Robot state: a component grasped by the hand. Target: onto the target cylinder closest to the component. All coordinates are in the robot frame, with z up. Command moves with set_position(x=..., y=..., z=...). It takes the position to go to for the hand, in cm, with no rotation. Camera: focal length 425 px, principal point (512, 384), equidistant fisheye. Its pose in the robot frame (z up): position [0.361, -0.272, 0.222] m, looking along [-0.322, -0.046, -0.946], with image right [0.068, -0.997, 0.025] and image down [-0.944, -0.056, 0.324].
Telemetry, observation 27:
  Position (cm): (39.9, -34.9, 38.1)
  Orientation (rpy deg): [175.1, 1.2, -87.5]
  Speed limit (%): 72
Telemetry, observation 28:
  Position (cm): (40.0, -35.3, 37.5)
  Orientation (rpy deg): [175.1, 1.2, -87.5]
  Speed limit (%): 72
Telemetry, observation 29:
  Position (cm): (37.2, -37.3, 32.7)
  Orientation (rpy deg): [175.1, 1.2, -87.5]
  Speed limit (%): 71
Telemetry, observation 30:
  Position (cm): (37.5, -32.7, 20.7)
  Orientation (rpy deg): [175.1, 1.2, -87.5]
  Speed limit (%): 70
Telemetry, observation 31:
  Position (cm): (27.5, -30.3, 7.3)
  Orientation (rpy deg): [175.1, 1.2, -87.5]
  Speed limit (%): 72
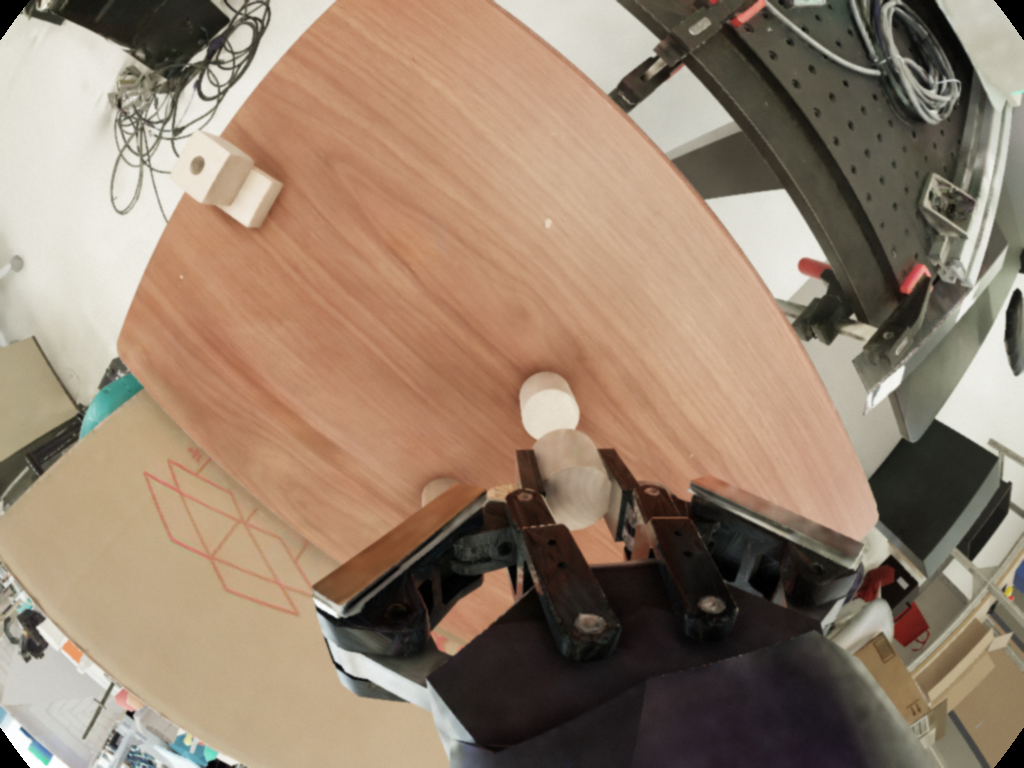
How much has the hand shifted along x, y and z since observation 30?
(-10.0, 2.4, -13.4)
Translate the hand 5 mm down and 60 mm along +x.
set_position(x=33.5, y=-30.3, z=6.8)
